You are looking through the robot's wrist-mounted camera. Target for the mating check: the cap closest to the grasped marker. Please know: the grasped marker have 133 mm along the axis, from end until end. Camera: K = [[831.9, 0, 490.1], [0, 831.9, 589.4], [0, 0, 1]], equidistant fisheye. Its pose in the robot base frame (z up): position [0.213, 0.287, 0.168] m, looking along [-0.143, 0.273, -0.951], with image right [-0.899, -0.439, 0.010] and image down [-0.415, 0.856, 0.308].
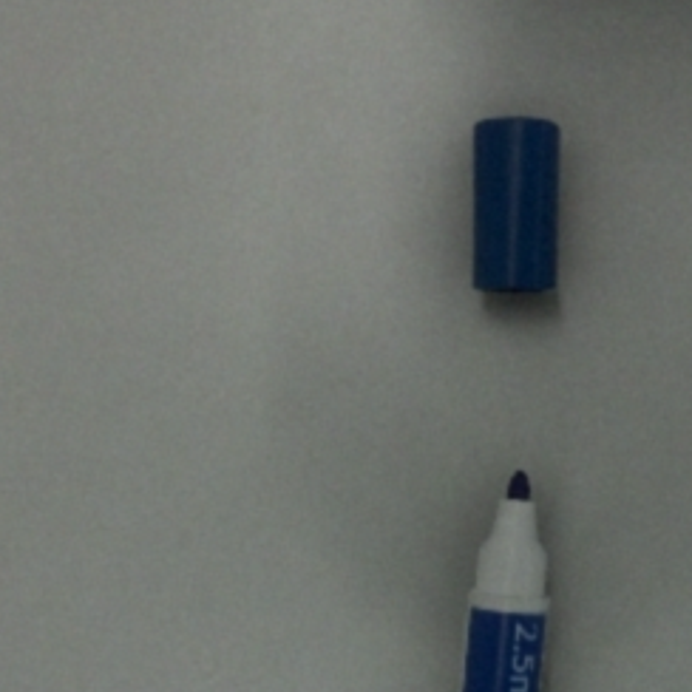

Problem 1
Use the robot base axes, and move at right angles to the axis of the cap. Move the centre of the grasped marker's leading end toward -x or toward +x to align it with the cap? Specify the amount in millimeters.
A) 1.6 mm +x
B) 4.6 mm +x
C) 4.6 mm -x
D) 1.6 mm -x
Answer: A
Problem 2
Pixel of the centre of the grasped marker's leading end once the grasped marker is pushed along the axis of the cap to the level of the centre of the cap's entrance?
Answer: [524, 291]
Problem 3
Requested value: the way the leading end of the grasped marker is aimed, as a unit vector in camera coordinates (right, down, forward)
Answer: [0.09, -0.99, -0.07]
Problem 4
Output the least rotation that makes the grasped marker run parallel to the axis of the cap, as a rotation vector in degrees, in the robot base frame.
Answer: [-13, -6, 5]
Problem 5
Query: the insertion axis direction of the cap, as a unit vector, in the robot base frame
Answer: [0.43, -0.90, 0.00]
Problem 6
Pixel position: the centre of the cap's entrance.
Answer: [514, 290]
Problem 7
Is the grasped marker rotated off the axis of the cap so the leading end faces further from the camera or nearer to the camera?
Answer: Further
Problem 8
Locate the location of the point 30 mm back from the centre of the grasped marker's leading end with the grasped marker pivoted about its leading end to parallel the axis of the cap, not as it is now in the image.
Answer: [517, 616]
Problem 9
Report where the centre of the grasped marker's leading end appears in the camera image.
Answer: [520, 470]
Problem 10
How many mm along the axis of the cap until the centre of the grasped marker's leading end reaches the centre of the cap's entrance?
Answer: 34.6 mm
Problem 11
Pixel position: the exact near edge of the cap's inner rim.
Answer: [514, 289]
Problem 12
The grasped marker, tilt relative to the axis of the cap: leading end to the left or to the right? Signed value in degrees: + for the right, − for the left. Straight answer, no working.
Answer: 4
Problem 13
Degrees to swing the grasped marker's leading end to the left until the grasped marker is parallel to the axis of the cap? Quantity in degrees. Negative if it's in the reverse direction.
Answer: 4
